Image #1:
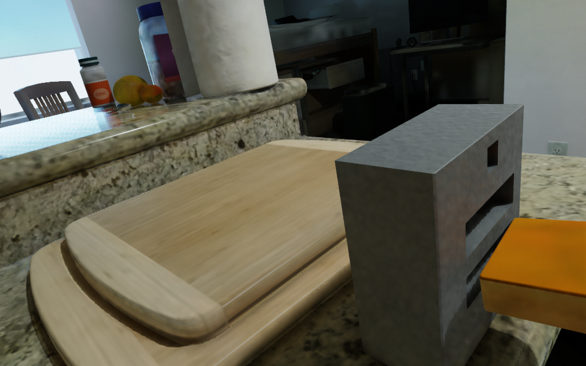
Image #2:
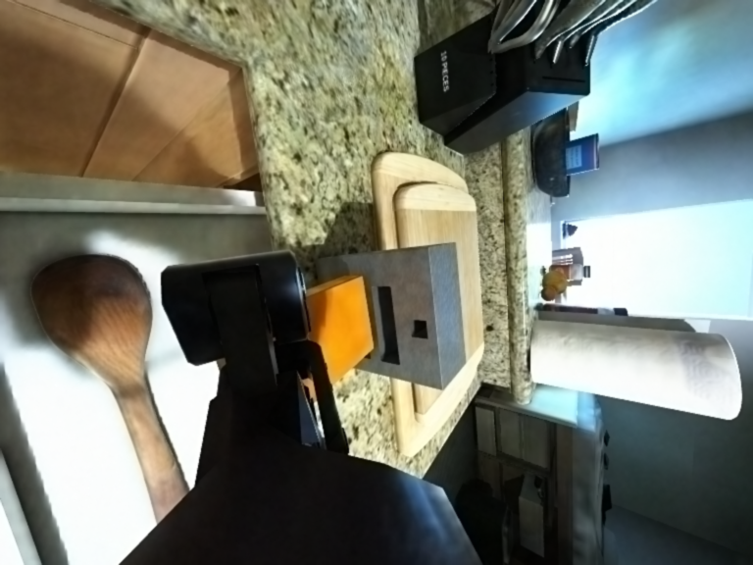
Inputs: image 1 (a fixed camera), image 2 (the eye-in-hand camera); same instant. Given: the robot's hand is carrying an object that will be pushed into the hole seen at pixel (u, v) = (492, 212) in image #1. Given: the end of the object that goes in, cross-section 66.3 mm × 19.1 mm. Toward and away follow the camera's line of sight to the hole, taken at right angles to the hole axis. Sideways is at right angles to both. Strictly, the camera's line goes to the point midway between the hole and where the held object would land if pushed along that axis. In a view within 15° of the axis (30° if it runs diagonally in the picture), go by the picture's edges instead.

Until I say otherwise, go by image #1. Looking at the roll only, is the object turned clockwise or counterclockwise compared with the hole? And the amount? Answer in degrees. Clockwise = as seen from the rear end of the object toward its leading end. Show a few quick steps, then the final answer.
Across its leading end, its midline runs from (497, 243) to (501, 275)
Matched to the hole, that would run from (497, 243) to (501, 274)
So it's rolled about 2° clockwise
Answer: Clockwise, 2°
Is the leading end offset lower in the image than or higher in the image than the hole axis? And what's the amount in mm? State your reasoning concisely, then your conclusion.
Leading end at (499, 259), hole at (492, 212)
Gap along the axis ≈ 8.5 mm
Pushed straight in, it lands at (482, 254)
Its miss has a component of 43.4 px down in the image
Scale that way ≈ 1.84 px/mm
Offset = 43.4 / 1.84 = 23.6 mm
Answer: Lower, 23.6 mm
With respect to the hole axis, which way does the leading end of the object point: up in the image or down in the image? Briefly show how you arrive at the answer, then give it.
Leading end at (499, 259)
30 mm back along its center line: (569, 268)
If it were straight, that would be at (568, 277)
The difference has a component of 9.6 px up in the image
At about 2.14 px/mm, that's 9.6 / 2.14 = 4.5 mm
Its rear end leans asin(4.5 / 30) = 9° that way, so its leading end points down in the image
Answer: Down
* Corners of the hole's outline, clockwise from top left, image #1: (514, 172), (512, 203), (466, 259), (465, 223)
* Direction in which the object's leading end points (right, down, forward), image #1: [-0.71, 0.00, 0.70]
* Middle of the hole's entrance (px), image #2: (385, 325)
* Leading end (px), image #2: (359, 312)
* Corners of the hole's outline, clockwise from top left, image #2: (371, 286), (390, 286), (400, 365), (380, 361)
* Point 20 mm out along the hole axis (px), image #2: (370, 333)
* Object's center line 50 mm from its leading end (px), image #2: (321, 336)
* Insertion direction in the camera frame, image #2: [0.61, -0.18, 0.77]
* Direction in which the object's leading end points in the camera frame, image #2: [0.49, -0.25, 0.83]
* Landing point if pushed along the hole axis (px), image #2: (365, 309)
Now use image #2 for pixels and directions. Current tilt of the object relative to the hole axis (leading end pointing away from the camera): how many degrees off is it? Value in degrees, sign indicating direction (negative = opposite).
5
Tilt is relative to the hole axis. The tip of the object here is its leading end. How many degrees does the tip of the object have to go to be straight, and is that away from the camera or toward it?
5°, toward the camera
